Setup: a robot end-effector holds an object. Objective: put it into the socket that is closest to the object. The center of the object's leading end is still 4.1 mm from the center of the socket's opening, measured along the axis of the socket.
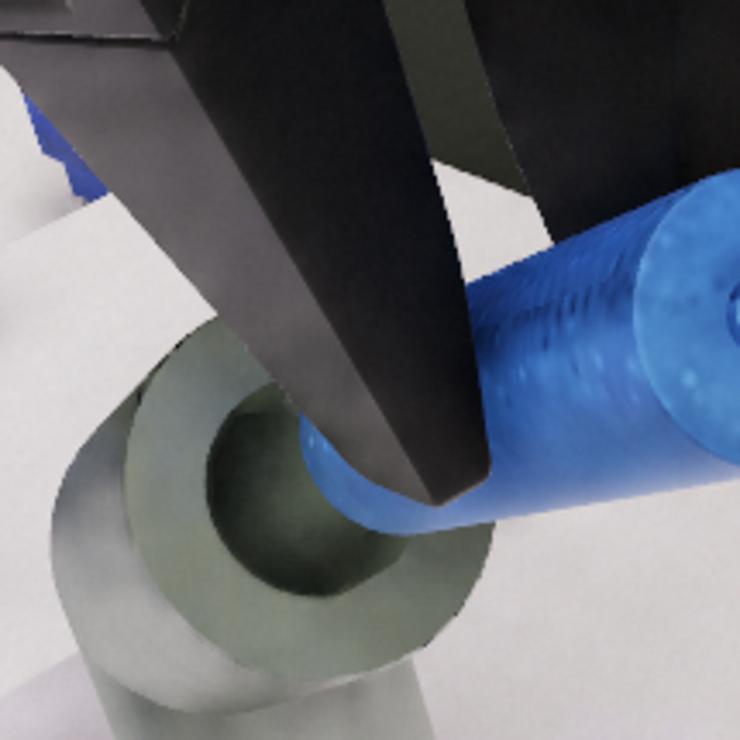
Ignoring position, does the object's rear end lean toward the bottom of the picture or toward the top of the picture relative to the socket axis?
down
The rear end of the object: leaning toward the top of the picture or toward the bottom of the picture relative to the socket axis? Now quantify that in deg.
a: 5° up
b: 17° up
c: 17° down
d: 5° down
d
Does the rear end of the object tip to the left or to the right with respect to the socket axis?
right
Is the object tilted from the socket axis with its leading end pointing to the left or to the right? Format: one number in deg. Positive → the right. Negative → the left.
-2
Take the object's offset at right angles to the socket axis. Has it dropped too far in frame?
No
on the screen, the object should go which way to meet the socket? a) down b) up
a
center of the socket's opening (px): [314, 484]
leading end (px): [395, 429]
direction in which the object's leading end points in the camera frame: [-0.27, 0.06, 0.96]
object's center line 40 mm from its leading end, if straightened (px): [644, 271]
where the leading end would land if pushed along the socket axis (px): [377, 441]
